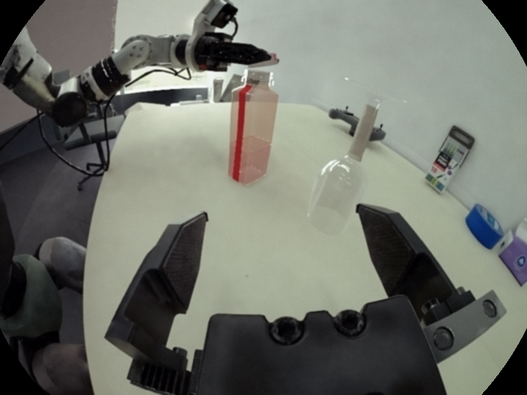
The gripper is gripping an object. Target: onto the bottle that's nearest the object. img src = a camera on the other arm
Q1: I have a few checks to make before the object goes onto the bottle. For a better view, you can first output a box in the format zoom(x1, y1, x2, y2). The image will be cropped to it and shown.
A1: zoom(210, 20, 310, 120)
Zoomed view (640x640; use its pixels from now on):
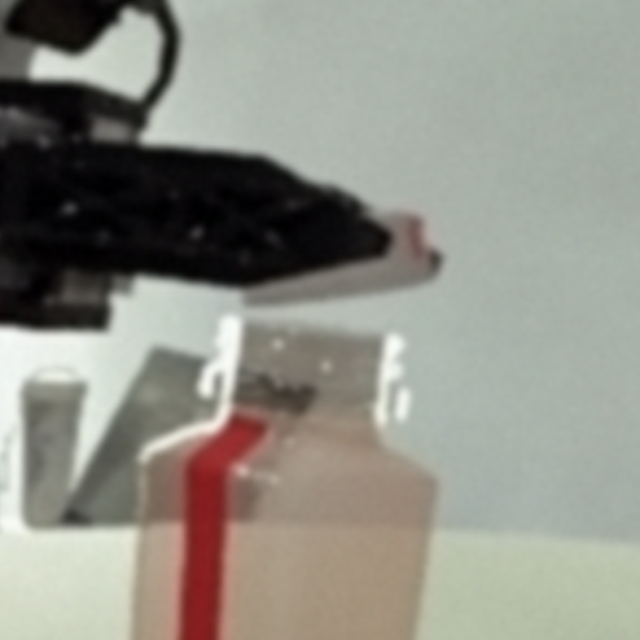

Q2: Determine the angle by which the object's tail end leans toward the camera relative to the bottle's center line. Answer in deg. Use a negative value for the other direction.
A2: -7

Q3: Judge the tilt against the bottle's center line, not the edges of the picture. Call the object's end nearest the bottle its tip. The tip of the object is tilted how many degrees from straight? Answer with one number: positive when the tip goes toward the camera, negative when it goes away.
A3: +7°

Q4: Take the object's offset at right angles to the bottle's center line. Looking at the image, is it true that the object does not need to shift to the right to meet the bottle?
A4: Yes

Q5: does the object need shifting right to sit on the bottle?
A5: no
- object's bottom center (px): [338, 292]
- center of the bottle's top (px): [314, 326]
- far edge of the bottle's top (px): [315, 322]
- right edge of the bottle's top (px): [401, 338]
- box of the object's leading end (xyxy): [242, 277, 433, 308]
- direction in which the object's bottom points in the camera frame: [0.14, 0.84, 0.52]
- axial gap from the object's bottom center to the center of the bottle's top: 7.7 mm
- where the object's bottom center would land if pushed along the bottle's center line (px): [332, 326]
